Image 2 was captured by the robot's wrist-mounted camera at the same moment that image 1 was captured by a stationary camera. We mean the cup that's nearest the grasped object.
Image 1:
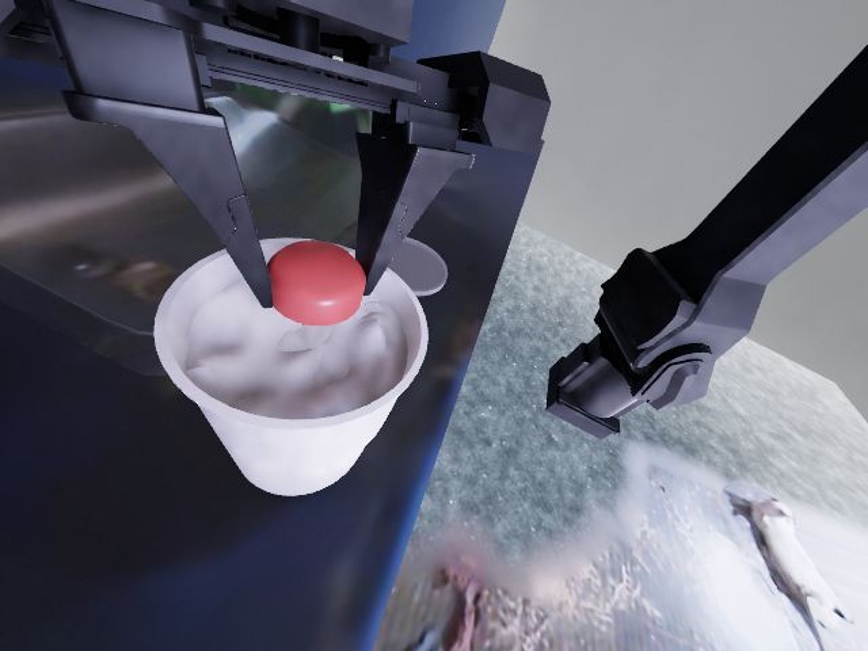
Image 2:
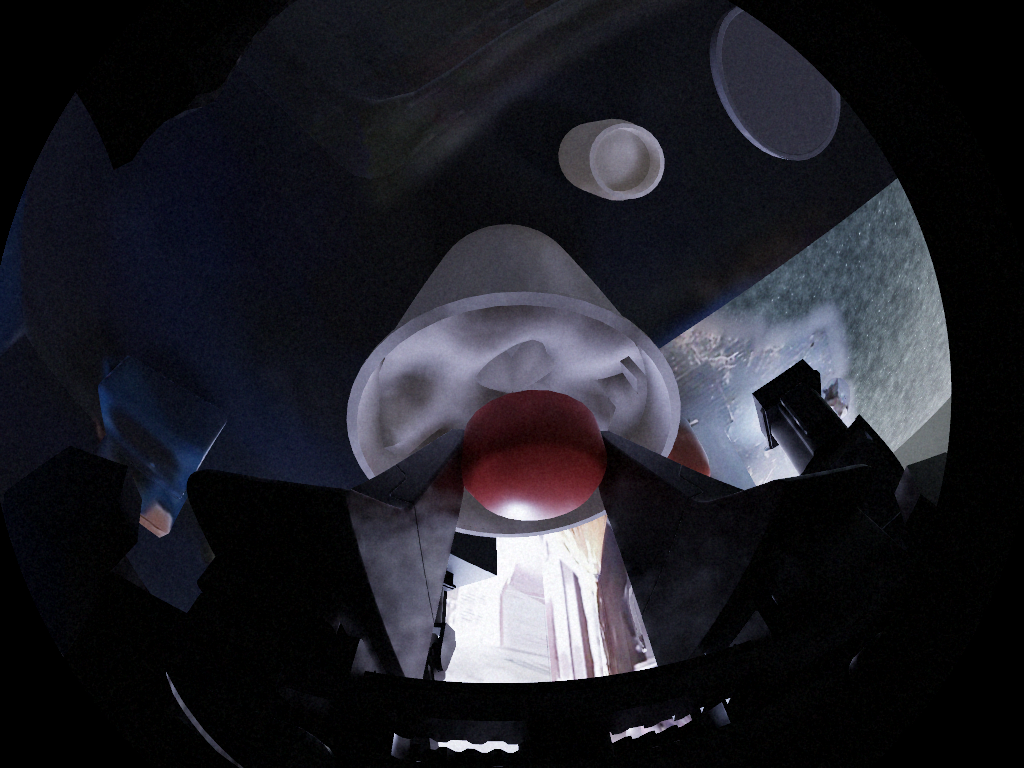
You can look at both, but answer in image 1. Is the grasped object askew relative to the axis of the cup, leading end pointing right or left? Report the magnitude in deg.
0°
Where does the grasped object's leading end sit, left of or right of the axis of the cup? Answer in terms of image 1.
right
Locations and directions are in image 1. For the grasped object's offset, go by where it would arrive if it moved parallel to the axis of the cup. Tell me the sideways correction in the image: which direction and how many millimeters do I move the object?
Left, 1.3 mm
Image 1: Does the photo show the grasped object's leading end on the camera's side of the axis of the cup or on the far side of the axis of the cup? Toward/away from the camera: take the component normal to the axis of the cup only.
far side
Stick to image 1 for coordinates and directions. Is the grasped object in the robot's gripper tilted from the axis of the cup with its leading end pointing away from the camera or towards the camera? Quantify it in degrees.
away, 1°
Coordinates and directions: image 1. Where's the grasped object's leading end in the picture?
(317, 291)
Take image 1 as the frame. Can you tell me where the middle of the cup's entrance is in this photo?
(312, 311)
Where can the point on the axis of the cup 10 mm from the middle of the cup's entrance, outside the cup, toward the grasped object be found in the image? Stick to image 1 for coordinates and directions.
(314, 296)
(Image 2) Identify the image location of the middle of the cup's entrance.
(516, 454)
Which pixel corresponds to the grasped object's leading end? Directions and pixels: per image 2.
(531, 443)
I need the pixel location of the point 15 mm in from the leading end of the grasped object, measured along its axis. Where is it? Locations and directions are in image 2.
(535, 482)
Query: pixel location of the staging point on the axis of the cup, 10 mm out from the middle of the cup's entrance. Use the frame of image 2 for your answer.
(517, 478)
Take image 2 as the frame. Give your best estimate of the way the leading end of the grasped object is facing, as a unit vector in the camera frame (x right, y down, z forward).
[-0.03, -0.61, 0.79]
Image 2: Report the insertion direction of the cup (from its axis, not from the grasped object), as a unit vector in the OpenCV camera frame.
[-0.04, -0.60, 0.80]
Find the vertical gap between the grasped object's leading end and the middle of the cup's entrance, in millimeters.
3.6 mm
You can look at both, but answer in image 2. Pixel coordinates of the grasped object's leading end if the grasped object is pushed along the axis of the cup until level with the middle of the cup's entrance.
(530, 435)
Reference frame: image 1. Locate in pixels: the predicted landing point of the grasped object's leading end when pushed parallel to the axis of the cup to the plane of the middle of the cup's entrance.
(317, 297)
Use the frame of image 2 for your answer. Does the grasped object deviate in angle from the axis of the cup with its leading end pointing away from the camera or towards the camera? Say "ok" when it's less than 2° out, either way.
ok
